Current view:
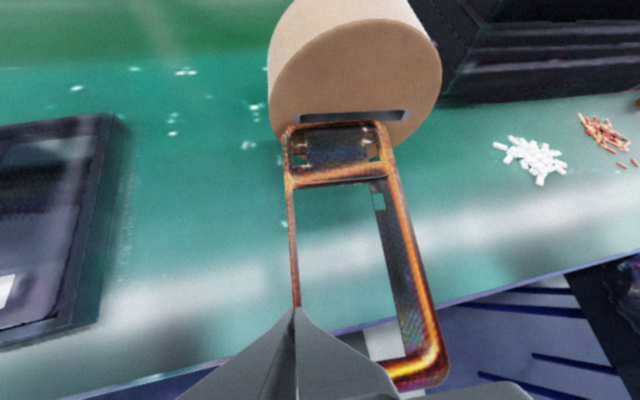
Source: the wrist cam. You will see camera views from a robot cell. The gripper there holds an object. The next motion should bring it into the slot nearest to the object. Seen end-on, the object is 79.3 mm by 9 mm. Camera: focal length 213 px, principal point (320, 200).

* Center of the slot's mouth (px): (352, 117)
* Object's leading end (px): (332, 124)
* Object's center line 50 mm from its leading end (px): (342, 183)
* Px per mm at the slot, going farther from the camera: 1.0
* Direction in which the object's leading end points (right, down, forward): [-0.12, -0.93, 0.34]
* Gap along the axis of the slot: 1 mm
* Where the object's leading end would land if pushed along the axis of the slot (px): (332, 124)
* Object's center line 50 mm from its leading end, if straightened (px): (344, 180)
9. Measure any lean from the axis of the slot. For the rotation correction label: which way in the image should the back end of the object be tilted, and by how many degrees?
Right, 2°
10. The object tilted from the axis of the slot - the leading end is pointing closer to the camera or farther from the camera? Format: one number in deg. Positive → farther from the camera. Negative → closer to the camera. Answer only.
-5
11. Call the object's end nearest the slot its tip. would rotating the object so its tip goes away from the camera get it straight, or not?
yes
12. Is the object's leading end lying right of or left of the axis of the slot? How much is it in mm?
Left, 16 mm
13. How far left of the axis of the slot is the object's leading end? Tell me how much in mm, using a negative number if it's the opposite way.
16
